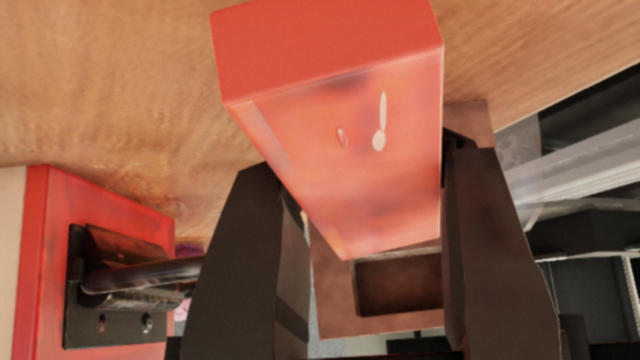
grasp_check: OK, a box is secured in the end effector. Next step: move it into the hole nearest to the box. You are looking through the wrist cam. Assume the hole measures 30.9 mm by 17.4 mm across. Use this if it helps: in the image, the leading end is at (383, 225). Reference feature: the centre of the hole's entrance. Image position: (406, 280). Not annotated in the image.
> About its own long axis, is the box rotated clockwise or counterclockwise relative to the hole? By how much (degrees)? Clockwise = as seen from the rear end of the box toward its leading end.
counterclockwise, 6°
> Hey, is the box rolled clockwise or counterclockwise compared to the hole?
counterclockwise
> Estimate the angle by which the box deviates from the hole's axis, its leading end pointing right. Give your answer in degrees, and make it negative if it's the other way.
1
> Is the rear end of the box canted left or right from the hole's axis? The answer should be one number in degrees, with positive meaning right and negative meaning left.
-1
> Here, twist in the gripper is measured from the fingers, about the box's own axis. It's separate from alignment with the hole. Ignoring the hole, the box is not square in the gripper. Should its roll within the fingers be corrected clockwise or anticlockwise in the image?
Clockwise
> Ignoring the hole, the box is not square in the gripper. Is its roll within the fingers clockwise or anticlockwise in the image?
Anticlockwise
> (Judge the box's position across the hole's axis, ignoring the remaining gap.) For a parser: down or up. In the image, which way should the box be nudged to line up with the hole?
down
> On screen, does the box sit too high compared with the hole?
Yes
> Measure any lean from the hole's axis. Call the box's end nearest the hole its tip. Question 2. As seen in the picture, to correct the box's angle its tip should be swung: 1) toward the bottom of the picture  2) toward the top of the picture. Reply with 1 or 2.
2
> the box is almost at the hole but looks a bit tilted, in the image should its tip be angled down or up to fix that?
its tip should be angled up.
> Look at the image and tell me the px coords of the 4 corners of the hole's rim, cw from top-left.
(348, 257), (455, 243), (466, 305), (356, 318)
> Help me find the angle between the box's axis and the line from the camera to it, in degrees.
15°
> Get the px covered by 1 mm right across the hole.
3.6
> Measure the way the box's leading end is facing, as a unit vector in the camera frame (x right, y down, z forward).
[0.16, 0.33, 0.93]
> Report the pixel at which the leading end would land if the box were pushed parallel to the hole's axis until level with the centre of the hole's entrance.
(385, 230)
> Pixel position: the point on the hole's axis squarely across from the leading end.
(406, 278)
